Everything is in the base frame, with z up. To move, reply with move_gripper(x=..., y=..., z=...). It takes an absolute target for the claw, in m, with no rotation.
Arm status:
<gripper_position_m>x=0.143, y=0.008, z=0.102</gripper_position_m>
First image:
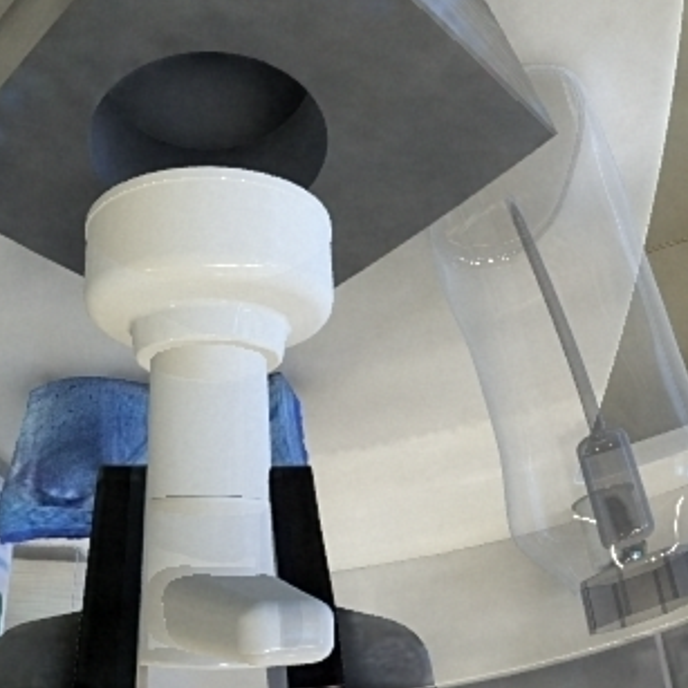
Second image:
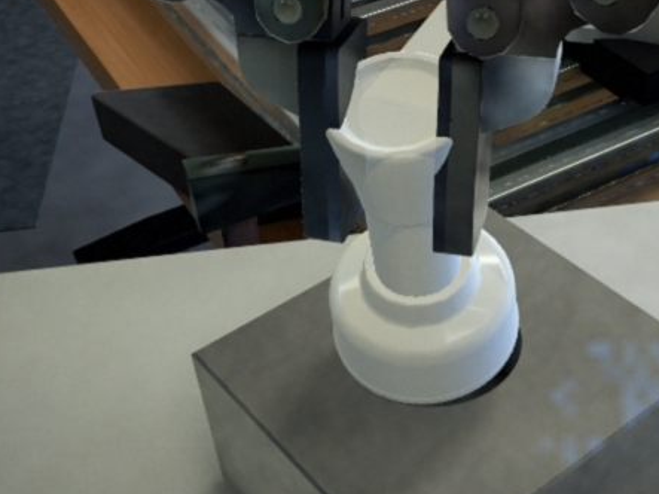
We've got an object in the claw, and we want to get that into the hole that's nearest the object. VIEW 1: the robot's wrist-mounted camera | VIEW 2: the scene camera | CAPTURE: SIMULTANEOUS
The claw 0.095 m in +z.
move_gripper(x=0.143, y=0.008, z=0.197)
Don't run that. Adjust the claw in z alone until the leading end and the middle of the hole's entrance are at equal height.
move_gripper(x=0.143, y=0.008, z=0.089)
